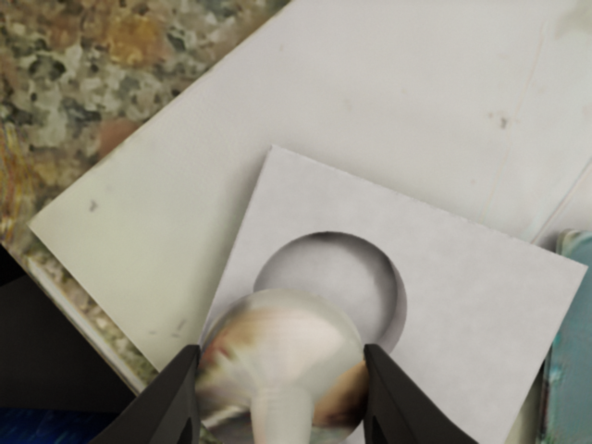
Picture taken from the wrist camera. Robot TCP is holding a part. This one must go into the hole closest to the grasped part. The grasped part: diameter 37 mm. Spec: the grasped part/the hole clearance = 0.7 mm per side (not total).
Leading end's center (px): (282, 355)
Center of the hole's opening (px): (328, 309)
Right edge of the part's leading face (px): (362, 348)
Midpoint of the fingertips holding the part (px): (282, 365)
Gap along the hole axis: 6.8 mm
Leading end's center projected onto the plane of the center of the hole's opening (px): (282, 344)
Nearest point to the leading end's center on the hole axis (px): (331, 318)
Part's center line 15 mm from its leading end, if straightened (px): (281, 386)
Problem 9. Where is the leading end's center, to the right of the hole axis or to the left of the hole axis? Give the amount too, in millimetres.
12.0 mm left
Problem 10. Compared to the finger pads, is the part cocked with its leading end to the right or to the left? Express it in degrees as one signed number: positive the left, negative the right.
0
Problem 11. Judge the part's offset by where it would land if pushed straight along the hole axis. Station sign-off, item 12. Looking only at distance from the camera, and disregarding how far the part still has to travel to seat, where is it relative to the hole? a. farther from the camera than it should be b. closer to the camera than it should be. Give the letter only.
a
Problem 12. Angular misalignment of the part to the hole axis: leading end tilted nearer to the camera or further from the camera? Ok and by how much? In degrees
15 degrees nearer
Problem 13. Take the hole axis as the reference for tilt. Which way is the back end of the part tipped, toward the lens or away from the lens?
Away from the lens
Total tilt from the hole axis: 15 degrees
